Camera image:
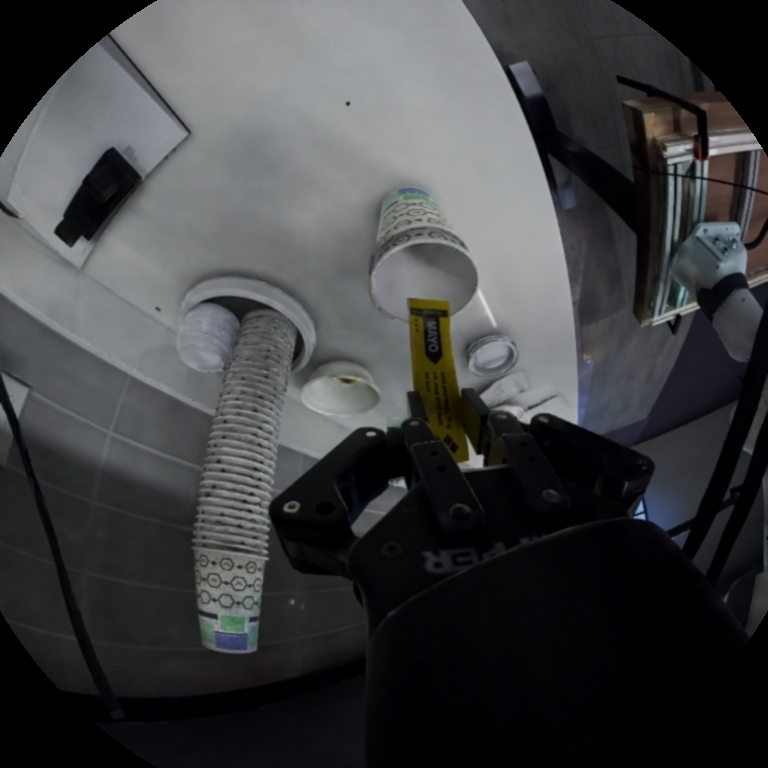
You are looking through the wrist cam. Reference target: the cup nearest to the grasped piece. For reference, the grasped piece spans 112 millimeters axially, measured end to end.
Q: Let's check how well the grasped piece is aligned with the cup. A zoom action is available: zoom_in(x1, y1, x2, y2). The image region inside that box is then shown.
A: zoom_in(270, 120, 610, 460)
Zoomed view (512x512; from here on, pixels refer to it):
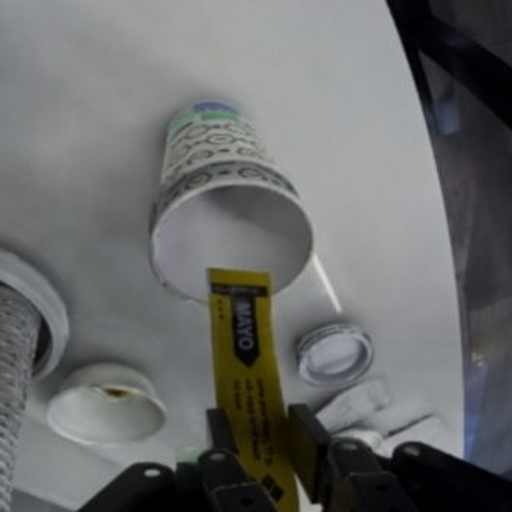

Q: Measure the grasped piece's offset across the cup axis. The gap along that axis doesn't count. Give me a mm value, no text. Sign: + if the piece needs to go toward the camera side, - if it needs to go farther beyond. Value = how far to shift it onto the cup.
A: -16.8

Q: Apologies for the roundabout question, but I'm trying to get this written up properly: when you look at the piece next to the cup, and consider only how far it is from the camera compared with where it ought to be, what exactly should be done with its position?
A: Move it farther from the camera

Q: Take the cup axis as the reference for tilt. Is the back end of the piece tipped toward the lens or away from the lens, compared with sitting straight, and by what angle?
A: Away from the lens, 8°

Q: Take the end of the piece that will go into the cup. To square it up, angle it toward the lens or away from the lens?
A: Away from the lens

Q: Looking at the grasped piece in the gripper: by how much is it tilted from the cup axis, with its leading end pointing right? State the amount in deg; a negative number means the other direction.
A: 3

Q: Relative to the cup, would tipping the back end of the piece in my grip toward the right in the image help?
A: Yes
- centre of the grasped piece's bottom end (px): (237, 269)
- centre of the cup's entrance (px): (233, 251)
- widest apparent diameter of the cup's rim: 159 px
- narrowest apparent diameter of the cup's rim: 118 px
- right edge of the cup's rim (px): (311, 238)
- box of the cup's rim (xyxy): [154, 185, 311, 305]
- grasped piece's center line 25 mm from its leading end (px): (243, 315)
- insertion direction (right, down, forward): [-0.04, -0.85, 0.52]
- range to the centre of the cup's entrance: 24.8 cm
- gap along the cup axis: 31.7 mm
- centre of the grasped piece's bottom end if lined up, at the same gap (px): (242, 294)
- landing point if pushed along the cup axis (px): (229, 227)
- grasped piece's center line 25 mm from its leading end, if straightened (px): (245, 310)
